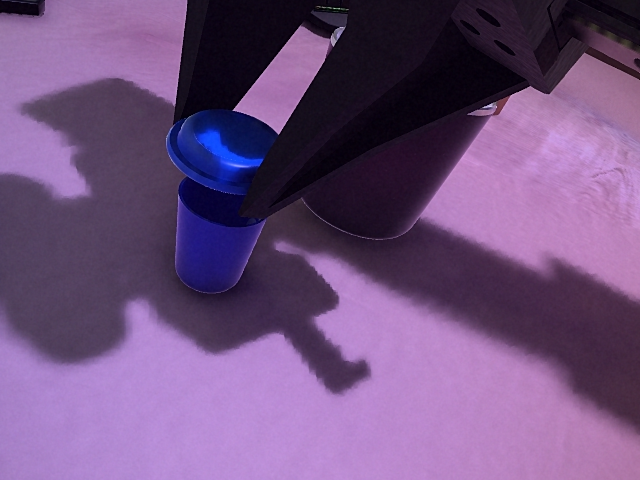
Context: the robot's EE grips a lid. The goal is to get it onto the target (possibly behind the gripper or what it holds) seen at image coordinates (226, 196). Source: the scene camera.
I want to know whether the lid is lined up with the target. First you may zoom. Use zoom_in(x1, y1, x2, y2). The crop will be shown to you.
zoom_in(100, 70, 290, 260)
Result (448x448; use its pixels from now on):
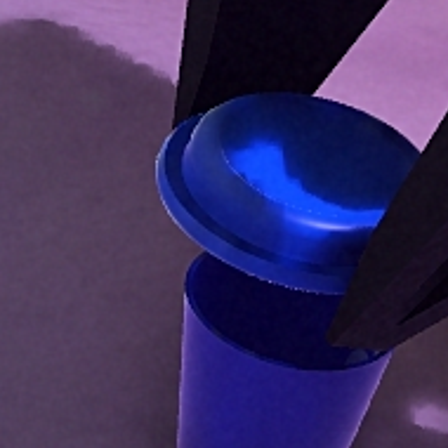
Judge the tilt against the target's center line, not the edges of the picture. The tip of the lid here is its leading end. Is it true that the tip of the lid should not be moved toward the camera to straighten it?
No
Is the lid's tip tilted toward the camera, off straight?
No.
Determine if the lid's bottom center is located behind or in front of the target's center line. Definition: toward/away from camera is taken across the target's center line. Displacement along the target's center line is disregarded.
In front
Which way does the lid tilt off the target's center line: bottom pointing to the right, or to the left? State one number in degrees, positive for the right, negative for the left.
1
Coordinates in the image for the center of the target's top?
x=297, y=299
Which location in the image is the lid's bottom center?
x=310, y=201
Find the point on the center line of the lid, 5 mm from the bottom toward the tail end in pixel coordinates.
x=318, y=169
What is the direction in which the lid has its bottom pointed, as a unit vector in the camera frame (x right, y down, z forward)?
[-0.31, 0.69, 0.65]
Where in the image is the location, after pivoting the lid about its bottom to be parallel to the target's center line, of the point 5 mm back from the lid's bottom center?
x=318, y=168
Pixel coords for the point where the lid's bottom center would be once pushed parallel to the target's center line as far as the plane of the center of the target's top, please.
x=285, y=310
